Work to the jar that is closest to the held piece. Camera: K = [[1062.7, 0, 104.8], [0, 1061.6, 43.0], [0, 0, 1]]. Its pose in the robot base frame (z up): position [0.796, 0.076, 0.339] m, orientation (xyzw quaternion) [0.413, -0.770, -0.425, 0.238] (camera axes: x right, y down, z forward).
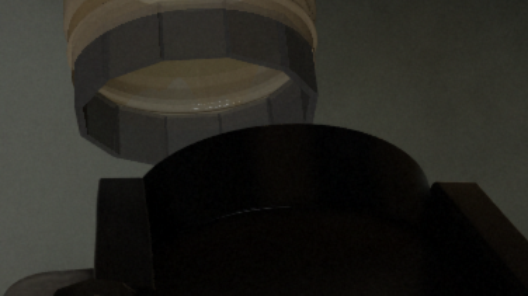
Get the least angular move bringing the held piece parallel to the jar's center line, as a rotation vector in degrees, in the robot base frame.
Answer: [-4, -8, 0]

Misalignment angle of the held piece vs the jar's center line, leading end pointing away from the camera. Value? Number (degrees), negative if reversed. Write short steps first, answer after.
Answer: If it were straight, the held piece would be seen about 68° from end-on
It's seen about 59° from end-on
Its back end leans 68 - 59 = 9° toward the camera, so its leading end points away from the camera
Answer: 9

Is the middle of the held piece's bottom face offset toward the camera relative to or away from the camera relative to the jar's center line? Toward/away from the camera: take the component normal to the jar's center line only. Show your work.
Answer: Leading end at [276, 211], jar at [195, 115]
Gap along the axis ≈ 19.3 mm
Pushed straight on, it lands at [265, 107]
Its miss has a component of 3.4 px toward the camera
Scale that way ≈ 2.68 px/mm
Offset = 3.4 / 2.68 = 1.3 mm
Answer: Toward

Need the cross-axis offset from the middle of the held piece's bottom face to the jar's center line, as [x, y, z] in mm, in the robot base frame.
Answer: [4.0, 11.5, 0.0]
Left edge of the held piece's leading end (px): [127, 222]
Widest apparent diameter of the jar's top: 241 px
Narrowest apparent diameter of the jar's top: 112 px
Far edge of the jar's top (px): [203, 167]
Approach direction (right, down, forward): [-0.02, -0.85, 0.53]
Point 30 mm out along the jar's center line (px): [207, 281]
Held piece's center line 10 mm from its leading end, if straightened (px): [282, 270]
